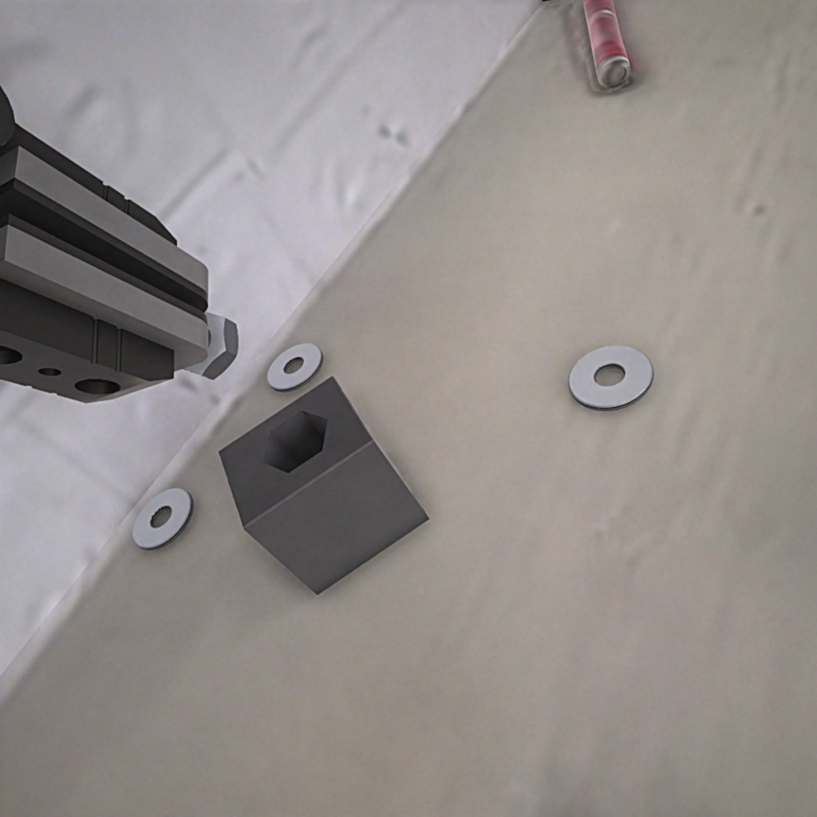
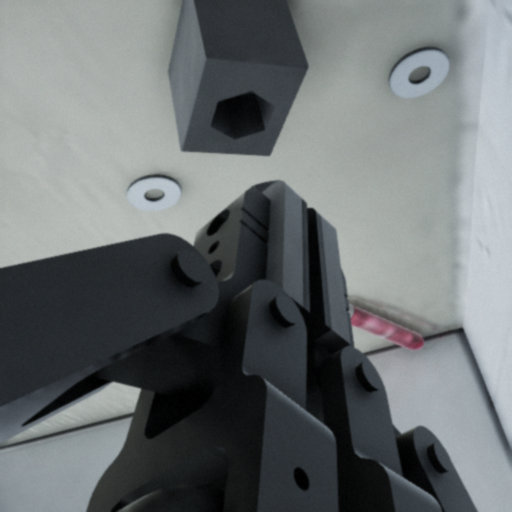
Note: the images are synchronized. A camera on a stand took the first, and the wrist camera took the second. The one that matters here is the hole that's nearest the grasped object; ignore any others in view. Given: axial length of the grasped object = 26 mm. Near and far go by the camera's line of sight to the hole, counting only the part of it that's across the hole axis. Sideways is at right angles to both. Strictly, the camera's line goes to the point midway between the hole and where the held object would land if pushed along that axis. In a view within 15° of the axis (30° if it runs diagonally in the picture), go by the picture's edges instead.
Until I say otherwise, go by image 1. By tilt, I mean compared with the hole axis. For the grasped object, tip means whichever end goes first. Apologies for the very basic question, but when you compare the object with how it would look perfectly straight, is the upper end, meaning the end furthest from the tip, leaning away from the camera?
No
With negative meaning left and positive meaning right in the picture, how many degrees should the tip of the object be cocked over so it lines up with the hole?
-18°
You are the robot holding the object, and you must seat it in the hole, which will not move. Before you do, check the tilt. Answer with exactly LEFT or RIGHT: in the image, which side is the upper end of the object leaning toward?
LEFT
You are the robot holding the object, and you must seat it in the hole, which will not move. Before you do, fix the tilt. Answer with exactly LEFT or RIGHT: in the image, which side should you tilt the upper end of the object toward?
RIGHT
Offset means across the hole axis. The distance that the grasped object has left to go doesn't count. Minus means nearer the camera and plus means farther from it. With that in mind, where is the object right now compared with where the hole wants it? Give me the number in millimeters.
+2.0 mm
